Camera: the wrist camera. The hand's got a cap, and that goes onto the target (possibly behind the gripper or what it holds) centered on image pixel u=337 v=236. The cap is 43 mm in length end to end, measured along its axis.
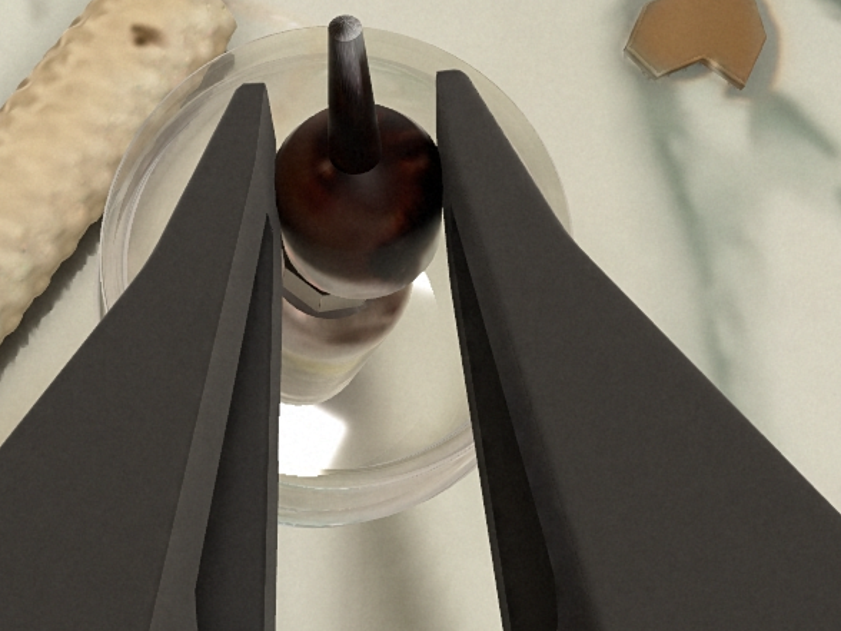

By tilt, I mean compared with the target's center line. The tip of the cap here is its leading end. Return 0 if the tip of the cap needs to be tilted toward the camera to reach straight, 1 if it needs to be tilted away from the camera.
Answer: 1
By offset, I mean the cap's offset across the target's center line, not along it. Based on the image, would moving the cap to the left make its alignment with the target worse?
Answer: No
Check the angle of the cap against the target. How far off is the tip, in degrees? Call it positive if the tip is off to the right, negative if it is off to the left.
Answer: +11°
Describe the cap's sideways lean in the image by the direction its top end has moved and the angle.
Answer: Left, 11°
